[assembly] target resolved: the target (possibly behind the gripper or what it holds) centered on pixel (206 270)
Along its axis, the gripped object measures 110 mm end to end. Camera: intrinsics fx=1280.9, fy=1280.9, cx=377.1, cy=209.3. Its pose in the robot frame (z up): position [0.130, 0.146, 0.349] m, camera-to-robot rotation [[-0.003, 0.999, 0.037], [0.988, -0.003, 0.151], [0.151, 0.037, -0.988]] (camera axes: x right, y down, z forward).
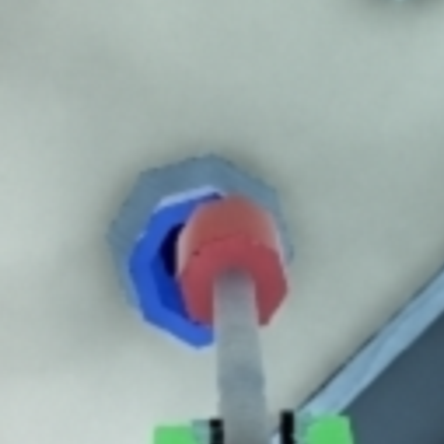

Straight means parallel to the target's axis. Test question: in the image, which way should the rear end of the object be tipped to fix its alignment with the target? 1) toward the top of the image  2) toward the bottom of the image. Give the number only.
1

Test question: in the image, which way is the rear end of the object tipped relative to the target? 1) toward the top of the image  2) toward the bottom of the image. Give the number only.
2

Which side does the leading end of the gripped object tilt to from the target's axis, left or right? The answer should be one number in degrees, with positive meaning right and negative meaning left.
1

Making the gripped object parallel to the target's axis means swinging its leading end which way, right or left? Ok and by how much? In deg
Left, 1°

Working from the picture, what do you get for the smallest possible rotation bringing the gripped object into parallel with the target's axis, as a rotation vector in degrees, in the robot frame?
[-1, -17, 0]

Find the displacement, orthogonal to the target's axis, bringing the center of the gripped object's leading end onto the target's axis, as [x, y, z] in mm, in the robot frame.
[7.2, -3.9, 0.0]

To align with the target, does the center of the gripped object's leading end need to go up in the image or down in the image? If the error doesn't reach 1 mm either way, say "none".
Down

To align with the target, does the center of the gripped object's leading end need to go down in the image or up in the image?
Down

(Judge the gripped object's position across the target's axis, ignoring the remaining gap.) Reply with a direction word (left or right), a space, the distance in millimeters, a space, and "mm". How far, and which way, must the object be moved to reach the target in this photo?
left 3.9 mm
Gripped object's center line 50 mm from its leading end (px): (238, 359)
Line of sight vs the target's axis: 5°
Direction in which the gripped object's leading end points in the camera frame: [-0.13, -0.33, 0.93]

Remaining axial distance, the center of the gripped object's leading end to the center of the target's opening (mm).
Can't tell exactly when looking along the axis: roughly 0 to 28 mm. A look from the side would help.
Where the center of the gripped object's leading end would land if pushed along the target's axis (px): (226, 235)
